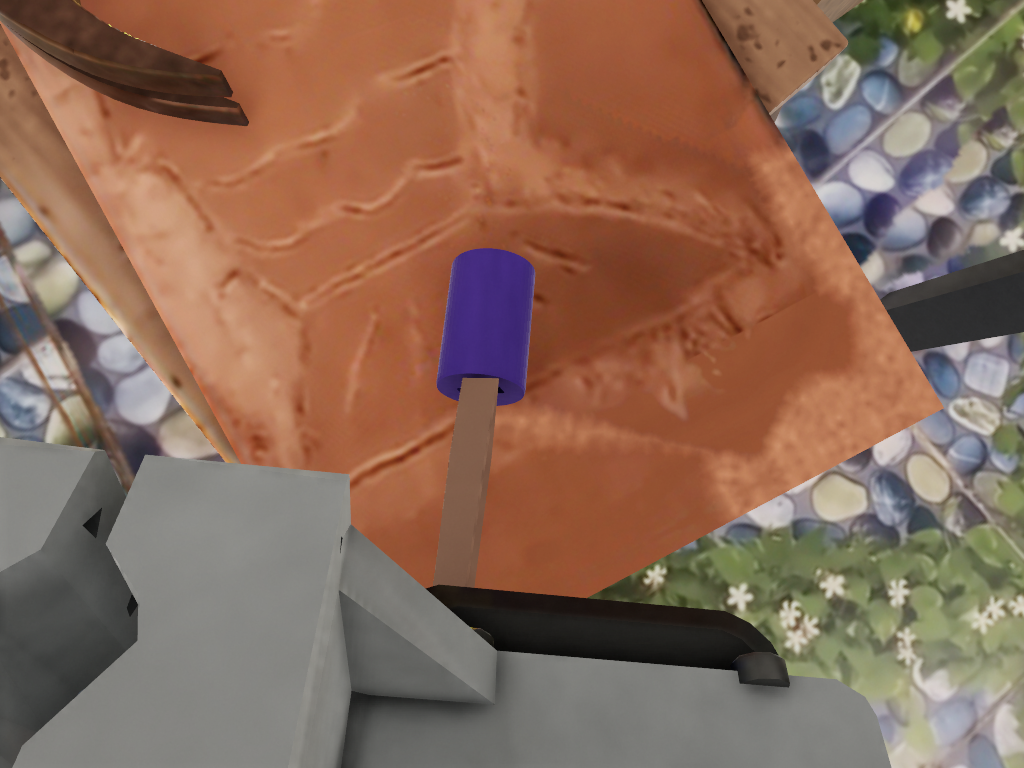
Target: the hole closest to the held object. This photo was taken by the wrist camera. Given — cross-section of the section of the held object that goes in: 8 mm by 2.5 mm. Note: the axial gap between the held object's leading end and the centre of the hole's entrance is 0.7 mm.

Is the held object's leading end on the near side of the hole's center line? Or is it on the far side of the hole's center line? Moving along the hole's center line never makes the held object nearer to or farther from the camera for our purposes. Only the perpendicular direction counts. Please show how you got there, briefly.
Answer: Leading end at (480, 378), hole at (480, 390)
Gap along the axis ≈ 0.7 mm
Pushed straight in, it lands at (480, 375)
Its miss has a component of 15.5 px to the near side
Scale that way ≈ 1.86 px/mm
Offset = 15.5 / 1.86 = 8.3 mm
Answer: near side
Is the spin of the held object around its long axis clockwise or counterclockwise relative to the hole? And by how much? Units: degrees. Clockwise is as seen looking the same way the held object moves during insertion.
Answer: 6 degrees counterclockwise
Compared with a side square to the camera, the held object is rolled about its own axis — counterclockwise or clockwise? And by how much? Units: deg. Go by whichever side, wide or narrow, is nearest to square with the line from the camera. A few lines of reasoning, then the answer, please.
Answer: Across its leading end, its midline runs from (462, 378) to (498, 378)
Square to the camera, that would run from (459, 375) to (501, 381)
So it's rolled about 31° counterclockwise
Answer: 31 degrees counterclockwise
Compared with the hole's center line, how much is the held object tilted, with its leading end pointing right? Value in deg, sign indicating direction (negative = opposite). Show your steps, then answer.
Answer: Leading end at (480, 378)
30 mm back along its center line: (459, 538)
If it were straight, that would be at (463, 536)
The difference has a component of 3.1 px left
At about 5.6 px/mm, that's 3.1 / 5.6 = 0.6 mm
Its rear end leans asin(0.6 / 30) = 1° that way, so its leading end points right
Answer: +1
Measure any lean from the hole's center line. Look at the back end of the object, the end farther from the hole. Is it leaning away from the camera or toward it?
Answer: Away
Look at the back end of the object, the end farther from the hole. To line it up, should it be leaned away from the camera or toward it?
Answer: Toward it
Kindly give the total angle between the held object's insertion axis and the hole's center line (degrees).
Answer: 10
